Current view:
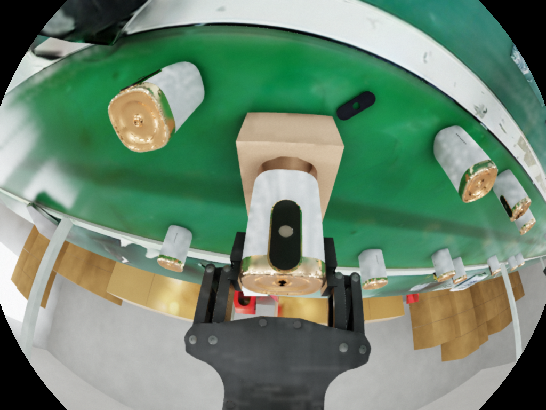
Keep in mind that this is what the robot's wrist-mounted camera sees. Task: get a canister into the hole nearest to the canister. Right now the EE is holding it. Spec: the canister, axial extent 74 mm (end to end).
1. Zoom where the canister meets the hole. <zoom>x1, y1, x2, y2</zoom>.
<zoom>150, 120, 390, 360</zoom>
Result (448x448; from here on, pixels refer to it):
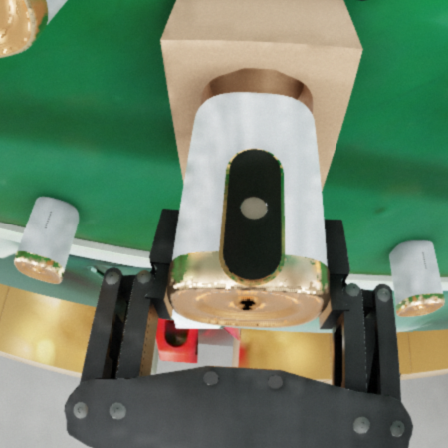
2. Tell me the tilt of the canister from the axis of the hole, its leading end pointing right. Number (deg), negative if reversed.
0
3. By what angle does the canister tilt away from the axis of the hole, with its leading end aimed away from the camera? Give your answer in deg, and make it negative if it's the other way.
-2
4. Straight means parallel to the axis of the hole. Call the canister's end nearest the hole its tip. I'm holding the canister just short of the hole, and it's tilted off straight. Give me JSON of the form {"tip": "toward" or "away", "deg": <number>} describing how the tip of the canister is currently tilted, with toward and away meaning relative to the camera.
{"tip": "toward", "deg": 2}
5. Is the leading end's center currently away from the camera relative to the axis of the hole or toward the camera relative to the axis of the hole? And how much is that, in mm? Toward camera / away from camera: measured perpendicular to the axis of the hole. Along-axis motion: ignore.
Toward, 7.4 mm
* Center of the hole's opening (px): (256, 116)
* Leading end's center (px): (253, 133)
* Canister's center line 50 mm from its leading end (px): (249, 243)
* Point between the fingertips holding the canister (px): (250, 238)
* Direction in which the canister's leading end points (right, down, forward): [0.06, -0.79, 0.61]
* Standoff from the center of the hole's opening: 18.0 mm
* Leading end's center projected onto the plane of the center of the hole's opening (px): (254, 104)
